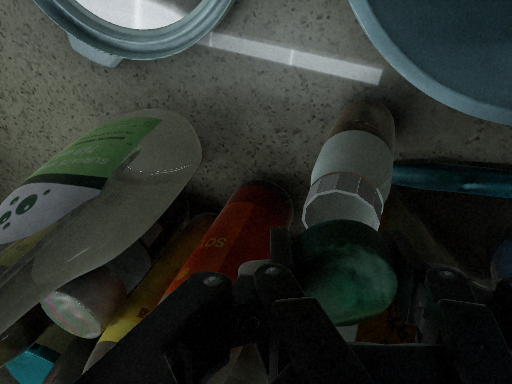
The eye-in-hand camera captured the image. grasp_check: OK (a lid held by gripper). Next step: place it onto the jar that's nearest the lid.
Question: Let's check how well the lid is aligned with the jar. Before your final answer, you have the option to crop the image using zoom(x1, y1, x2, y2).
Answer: zoom(260, 120, 480, 340)
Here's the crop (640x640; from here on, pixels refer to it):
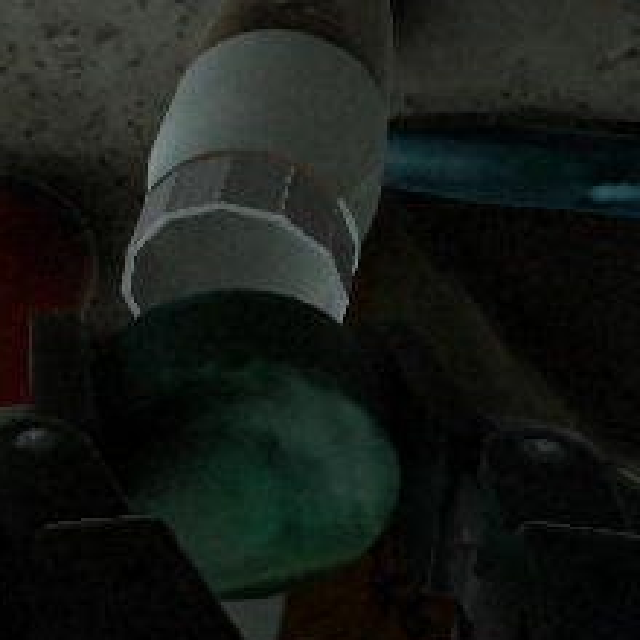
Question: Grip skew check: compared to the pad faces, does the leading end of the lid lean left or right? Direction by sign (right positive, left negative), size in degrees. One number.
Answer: 0
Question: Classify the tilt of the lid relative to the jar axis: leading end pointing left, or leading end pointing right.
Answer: left
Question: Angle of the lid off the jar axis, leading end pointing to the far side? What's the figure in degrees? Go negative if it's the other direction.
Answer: 6
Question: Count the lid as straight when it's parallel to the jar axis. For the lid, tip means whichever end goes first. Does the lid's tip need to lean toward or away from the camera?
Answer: It needs to lean toward the camera.
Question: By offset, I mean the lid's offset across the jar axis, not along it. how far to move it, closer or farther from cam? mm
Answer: farther, 3 mm
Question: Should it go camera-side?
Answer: No.
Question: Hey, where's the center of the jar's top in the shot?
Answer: [230, 295]
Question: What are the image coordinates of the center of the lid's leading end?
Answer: [222, 407]
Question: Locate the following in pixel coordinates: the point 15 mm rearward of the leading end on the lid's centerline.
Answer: [239, 485]
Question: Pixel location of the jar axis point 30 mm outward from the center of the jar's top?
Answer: [197, 427]
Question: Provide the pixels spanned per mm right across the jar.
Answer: 6.4
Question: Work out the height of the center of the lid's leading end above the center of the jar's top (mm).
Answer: 28 mm
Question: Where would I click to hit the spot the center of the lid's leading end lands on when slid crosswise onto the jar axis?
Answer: [200, 415]
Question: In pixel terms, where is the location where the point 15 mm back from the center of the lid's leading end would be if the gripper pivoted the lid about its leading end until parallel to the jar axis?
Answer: [203, 486]
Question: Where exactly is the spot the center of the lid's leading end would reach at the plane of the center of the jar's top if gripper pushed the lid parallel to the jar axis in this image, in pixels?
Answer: [250, 287]
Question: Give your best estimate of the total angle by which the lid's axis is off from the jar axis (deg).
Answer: 18 deg
